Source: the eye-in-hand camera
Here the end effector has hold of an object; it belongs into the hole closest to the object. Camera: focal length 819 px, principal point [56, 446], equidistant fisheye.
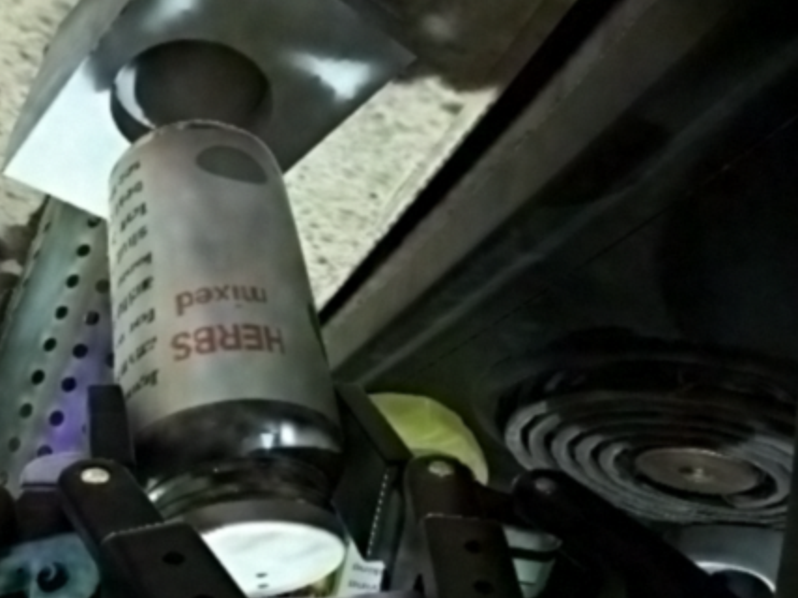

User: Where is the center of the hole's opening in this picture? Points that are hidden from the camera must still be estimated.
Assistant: [191, 105]

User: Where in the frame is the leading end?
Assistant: [193, 182]

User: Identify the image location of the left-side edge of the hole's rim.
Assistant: [109, 107]

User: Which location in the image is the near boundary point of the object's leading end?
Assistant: [191, 117]

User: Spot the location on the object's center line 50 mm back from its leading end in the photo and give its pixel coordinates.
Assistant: [216, 333]

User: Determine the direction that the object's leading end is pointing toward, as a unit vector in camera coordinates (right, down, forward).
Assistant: [0.00, -0.87, 0.50]

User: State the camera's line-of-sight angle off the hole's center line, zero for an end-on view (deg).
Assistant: 38 degrees

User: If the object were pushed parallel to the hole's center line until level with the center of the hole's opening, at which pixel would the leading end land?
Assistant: [191, 105]

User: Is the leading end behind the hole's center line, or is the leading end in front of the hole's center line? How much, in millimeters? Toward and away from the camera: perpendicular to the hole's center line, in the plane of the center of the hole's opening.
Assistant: 0 mm

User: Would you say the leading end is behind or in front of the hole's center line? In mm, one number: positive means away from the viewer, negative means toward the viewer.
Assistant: 0

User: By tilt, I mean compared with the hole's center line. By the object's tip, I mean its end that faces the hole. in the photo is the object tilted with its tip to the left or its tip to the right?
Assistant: left

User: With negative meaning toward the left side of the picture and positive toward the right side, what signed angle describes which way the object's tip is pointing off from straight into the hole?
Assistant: -5°

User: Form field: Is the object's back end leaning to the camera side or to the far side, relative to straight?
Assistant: The back end leans 2° to the camera side.

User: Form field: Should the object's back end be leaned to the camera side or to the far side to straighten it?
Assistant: The back end should be leaned 2° to the far side.

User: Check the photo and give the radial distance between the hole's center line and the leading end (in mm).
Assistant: 0 mm
